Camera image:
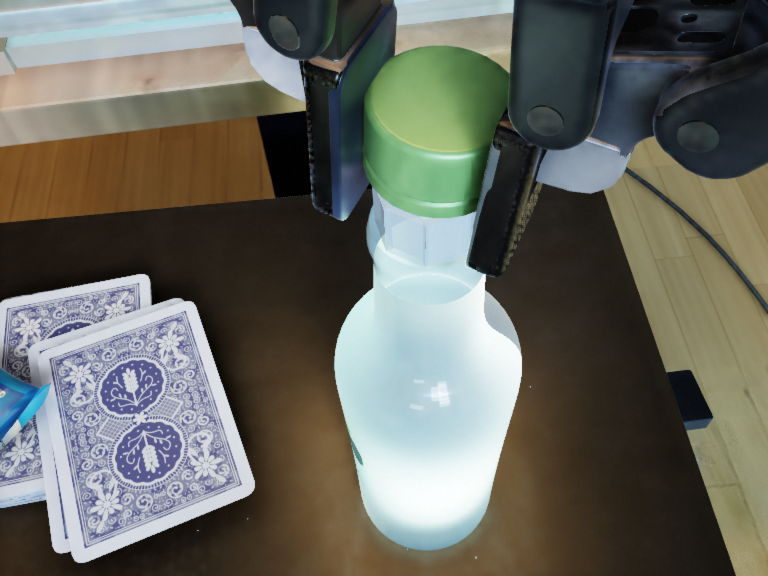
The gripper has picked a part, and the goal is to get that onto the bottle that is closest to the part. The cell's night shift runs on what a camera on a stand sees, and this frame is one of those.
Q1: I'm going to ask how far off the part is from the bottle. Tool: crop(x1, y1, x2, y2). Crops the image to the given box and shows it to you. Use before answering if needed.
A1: crop(320, 20, 540, 240)
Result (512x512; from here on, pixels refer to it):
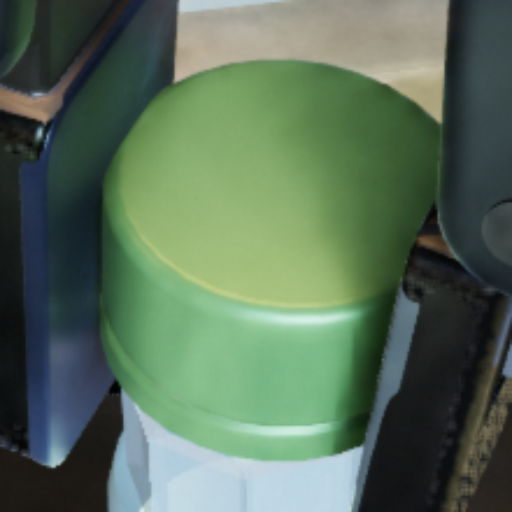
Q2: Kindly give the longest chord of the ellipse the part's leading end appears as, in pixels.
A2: 343 px
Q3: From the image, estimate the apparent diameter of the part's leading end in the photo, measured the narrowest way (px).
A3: 258 px
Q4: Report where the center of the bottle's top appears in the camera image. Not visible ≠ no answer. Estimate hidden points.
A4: (258, 371)
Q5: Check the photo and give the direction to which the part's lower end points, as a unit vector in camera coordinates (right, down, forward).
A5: [-0.03, 0.53, 0.85]
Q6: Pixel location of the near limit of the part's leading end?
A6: (267, 463)
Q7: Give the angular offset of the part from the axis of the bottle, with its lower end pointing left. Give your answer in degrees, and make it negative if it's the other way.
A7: +4
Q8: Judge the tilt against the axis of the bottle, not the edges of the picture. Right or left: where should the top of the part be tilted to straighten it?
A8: left
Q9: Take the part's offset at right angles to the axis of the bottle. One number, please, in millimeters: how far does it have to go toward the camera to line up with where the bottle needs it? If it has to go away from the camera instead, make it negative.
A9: +3 mm
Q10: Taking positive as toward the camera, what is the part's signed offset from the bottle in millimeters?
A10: -3 mm
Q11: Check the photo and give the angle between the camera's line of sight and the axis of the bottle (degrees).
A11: 43 deg
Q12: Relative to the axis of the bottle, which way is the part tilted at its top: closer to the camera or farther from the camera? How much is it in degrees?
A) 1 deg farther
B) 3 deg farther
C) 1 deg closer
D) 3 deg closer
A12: D
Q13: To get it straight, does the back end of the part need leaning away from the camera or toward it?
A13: Away from the camera
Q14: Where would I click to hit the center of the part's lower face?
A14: (271, 326)
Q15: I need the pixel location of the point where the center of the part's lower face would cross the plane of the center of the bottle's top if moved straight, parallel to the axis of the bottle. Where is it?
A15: (270, 343)
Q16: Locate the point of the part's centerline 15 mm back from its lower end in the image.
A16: (288, 188)
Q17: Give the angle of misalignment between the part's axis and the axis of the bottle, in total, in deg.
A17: 5 deg
